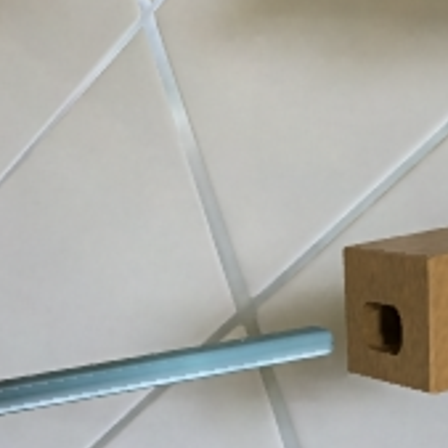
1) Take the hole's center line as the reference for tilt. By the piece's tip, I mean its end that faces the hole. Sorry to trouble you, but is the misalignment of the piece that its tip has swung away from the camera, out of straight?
No
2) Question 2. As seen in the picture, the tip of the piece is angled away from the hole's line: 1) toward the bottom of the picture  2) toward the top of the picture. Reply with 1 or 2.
1
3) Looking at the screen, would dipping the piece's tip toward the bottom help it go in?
No
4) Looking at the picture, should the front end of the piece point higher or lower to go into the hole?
higher
